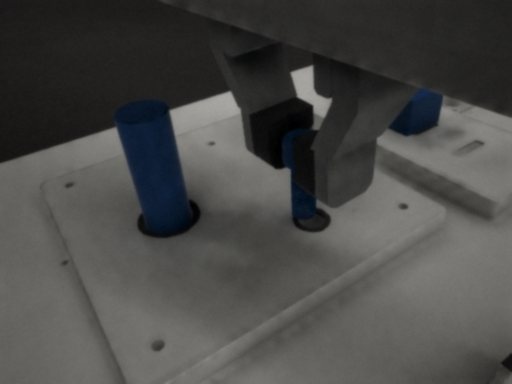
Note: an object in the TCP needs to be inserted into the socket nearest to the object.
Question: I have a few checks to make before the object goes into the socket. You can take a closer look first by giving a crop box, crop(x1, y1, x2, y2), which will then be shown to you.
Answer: crop(260, 150, 360, 250)
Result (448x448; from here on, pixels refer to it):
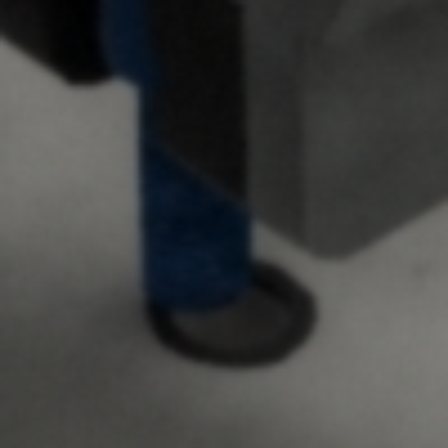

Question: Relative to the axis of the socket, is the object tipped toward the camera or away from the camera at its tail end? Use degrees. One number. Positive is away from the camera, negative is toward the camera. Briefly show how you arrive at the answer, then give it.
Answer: If it were straight, the object would be seen about 51° from end-on
It's seen about 52° from end-on
Its tail end leans 52 - 51 = 1° away from the camera, so its lower end points toward the camera
=> 1

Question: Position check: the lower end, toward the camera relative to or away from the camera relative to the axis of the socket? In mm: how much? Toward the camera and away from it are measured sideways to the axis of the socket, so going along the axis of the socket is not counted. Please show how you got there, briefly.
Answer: Lower end at (196, 280), socket at (230, 310)
Gap along the axis ≈ 1.0 mm
Pushed straight in, it lands at (196, 290)
Its miss has a component of 19.8 px away from the camera
Scale that way ≈ 8.42 px/mm
Offset = 19.8 / 8.42 = 2.4 mm
=> 2.4 mm away
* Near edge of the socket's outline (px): (230, 349)
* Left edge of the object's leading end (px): (140, 279)
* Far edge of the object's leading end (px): (196, 246)
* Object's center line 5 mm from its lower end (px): (196, 227)
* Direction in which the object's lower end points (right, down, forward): [0.07, 0.81, 0.58]
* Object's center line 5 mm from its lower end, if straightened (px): (196, 227)
